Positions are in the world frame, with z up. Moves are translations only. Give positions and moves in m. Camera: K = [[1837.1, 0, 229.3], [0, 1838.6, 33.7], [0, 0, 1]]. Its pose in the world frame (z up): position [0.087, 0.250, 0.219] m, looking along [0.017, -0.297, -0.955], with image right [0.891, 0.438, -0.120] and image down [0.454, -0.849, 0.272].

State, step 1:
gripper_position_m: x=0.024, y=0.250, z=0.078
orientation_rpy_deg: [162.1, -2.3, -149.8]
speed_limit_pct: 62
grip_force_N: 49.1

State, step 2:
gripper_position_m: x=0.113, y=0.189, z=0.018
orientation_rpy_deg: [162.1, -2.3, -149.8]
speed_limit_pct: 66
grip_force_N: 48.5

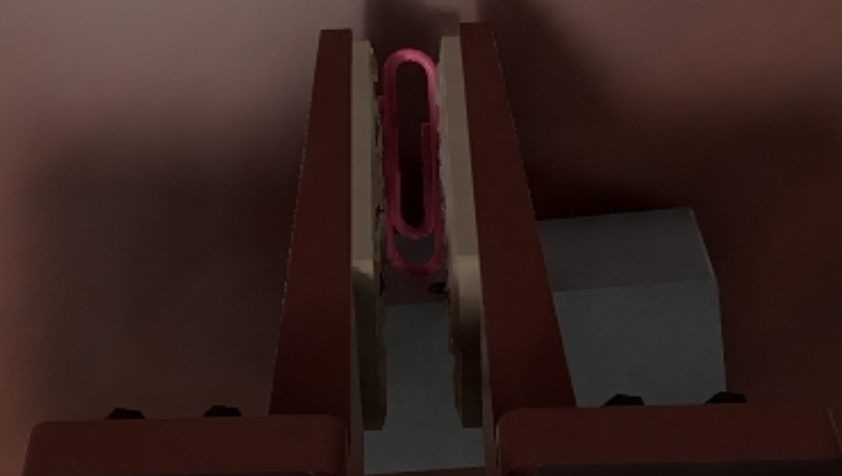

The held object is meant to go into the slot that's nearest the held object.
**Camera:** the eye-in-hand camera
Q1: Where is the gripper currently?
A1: x=0.113, y=0.189, z=0.018
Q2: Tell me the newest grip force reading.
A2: 48.5 N
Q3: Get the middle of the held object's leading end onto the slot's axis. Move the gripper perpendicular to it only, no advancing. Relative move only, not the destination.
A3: x=0.005, y=0.004, z=0.002
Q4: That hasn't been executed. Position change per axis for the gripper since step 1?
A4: x=0.089, y=-0.061, z=-0.060
